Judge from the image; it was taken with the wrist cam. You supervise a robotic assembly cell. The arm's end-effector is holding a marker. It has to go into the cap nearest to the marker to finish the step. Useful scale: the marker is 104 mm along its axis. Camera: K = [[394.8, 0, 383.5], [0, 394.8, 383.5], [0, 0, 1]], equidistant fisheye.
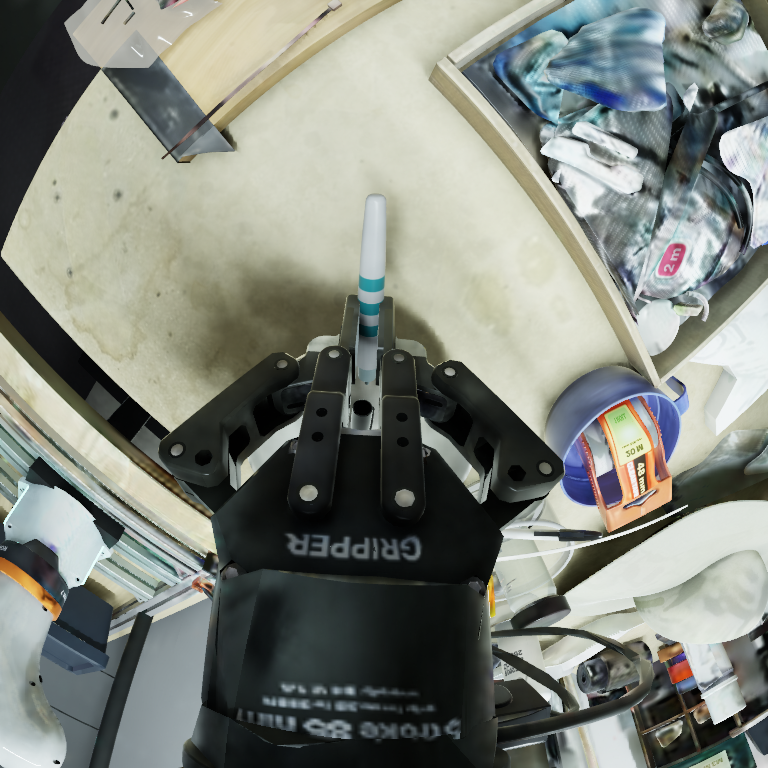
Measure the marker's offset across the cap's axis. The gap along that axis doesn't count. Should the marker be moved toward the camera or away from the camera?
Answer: away from the camera

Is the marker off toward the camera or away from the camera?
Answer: toward the camera

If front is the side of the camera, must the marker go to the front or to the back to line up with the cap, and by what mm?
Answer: To the back, 3.0 mm.

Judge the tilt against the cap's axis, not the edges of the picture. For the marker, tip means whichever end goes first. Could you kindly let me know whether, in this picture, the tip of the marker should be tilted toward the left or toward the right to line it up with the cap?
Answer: The tip should be tilted toward the left.

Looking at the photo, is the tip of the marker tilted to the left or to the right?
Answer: To the right.

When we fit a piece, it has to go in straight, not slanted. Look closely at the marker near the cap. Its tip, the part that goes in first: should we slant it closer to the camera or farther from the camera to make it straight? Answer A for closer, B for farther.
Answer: B

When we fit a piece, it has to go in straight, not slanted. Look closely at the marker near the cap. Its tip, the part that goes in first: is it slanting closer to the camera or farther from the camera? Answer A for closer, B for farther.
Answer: A

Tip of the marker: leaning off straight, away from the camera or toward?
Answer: Toward
